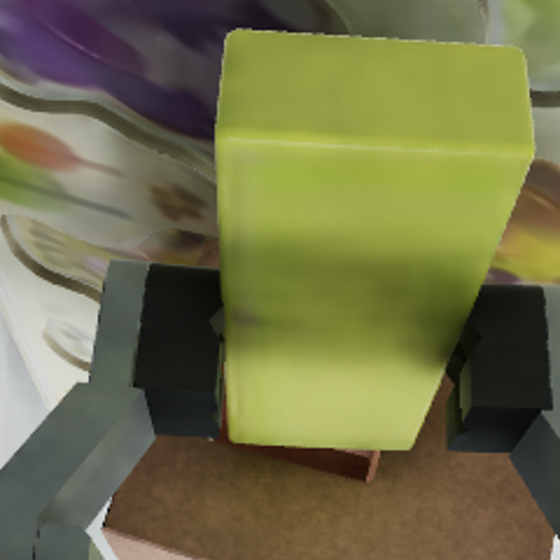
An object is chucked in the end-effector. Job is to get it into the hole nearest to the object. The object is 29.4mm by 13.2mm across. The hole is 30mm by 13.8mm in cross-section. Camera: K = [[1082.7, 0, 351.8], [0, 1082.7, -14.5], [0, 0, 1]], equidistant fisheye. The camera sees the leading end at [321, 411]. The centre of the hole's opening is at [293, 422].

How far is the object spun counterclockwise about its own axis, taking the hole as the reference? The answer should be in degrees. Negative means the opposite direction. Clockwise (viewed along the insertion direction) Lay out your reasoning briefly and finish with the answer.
Across its leading end, its midline runs from [230, 406] to [411, 415]
Matched to the hole, that would run from [234, 387] to [409, 433]
So it's rolled about 13° counterclockwise
Answer: 13
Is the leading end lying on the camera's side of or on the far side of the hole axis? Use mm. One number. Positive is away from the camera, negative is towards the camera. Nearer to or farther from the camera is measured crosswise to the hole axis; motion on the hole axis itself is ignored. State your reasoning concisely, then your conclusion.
Leading end at [321, 411], hole at [293, 422]
Gap along the axis ≈ 3.2 mm
Pushed straight in, it lands at [320, 417]
Its miss has a component of 8.8 px away from the camera
Scale that way ≈ 5.65 px/mm
Offset = 8.8 / 5.65 = 1.6 mm
Answer: 1.6
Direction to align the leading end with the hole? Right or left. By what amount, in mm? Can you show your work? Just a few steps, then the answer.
Leading end at [321, 411], hole at [293, 422]
Gap along the axis ≈ 3.2 mm
Pushed straight in, it lands at [320, 417]
Its miss has a component of 26.0 px right
Scale that way ≈ 6.12 px/mm
Offset = 26.0 / 6.12 = 4.2 mm
Answer: 4.2 mm left
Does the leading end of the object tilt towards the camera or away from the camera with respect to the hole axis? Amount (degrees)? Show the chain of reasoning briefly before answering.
If it were straight, the object would be seen about 19° from end-on
It's seen about 20° from end-on
Its tail end leans 20 - 19 = 1° away from the camera, so its leading end points towards the camera
Answer: 1 deg towards
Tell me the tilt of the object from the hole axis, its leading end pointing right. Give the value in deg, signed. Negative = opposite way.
0
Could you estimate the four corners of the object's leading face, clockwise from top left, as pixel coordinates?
[233, 369], [411, 378], [412, 452], [227, 444]
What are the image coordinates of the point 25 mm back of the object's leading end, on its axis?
[331, 353]
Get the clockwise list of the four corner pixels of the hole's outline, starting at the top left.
[217, 360], [391, 407], [372, 483], [192, 434]
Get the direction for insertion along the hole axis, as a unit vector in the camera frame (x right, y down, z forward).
[-0.09, 0.66, 0.75]
